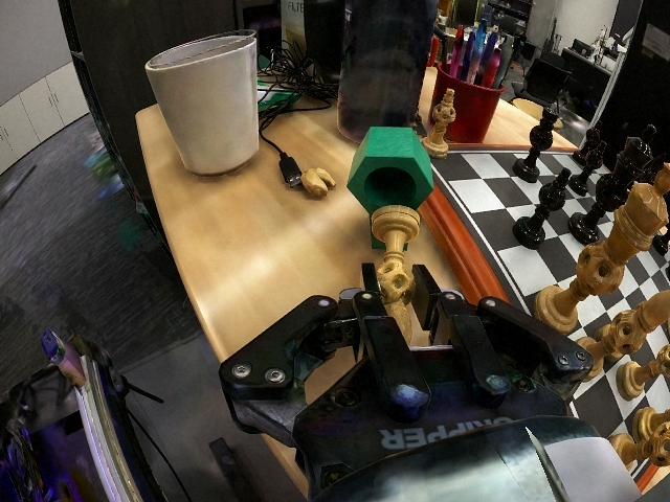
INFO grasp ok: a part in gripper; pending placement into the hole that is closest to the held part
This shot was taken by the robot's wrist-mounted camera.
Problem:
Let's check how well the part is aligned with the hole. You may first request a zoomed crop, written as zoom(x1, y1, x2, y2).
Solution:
zoom(280, 100, 510, 330)
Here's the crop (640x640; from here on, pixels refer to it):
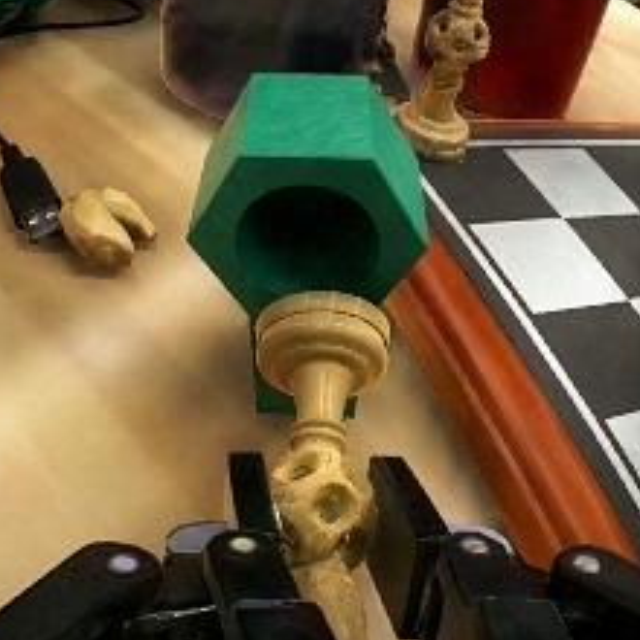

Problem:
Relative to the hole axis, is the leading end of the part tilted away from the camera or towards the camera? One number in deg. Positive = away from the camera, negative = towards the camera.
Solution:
-11

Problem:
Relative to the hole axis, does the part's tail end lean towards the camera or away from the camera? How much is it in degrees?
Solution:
away, 11°

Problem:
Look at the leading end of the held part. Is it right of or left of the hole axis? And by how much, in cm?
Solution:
right, 0.4 cm

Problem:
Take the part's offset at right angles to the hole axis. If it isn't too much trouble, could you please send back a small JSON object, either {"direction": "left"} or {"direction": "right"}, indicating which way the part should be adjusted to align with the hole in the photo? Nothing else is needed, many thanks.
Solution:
{"direction": "left"}

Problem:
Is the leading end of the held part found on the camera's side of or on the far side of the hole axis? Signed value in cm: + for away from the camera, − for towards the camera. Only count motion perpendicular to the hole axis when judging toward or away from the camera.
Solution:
2.2

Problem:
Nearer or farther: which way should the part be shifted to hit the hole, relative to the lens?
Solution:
Nearer

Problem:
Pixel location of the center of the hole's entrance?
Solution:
(306, 245)

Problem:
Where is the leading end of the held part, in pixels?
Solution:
(322, 331)

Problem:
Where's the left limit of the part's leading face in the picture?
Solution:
(254, 329)

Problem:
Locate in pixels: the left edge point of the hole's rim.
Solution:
(233, 241)

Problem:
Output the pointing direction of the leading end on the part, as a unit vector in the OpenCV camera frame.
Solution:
[0.12, -0.88, 0.46]

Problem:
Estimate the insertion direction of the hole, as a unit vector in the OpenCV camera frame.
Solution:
[0.17, -0.77, 0.61]

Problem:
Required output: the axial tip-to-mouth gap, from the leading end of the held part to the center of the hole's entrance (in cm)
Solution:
0.4 cm

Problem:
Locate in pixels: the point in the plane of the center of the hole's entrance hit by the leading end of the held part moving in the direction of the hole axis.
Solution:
(322, 320)

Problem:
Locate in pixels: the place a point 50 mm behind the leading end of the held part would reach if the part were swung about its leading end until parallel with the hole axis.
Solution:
(311, 517)
